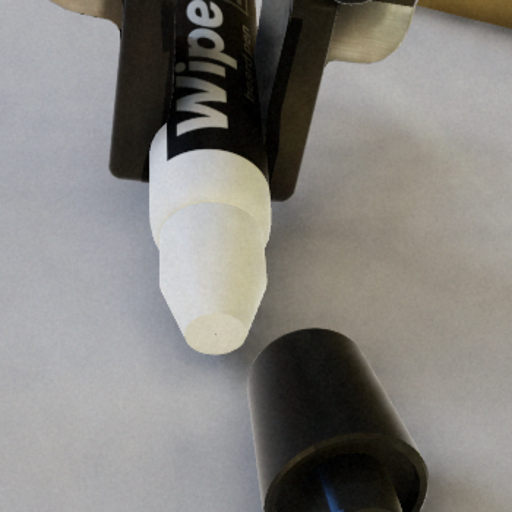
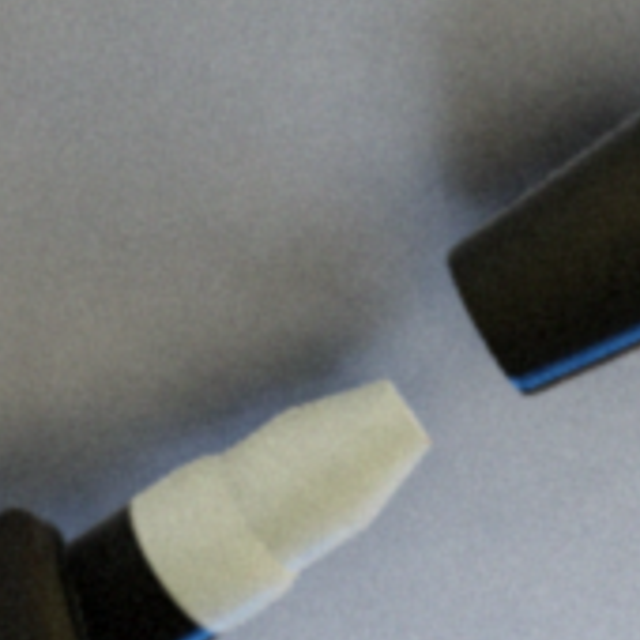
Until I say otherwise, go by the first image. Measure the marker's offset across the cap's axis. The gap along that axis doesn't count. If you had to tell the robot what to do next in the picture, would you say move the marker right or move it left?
I'd say move it right.
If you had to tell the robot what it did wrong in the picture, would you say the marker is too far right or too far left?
I'd say it's too far left.
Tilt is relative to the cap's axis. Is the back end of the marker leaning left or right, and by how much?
Right, 9°
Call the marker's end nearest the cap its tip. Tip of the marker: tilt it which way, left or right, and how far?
9° to the right
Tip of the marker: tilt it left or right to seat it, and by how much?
Right by 9°
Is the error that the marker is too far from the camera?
No
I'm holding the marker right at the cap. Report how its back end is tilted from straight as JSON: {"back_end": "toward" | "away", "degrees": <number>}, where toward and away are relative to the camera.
{"back_end": "toward", "degrees": 10}
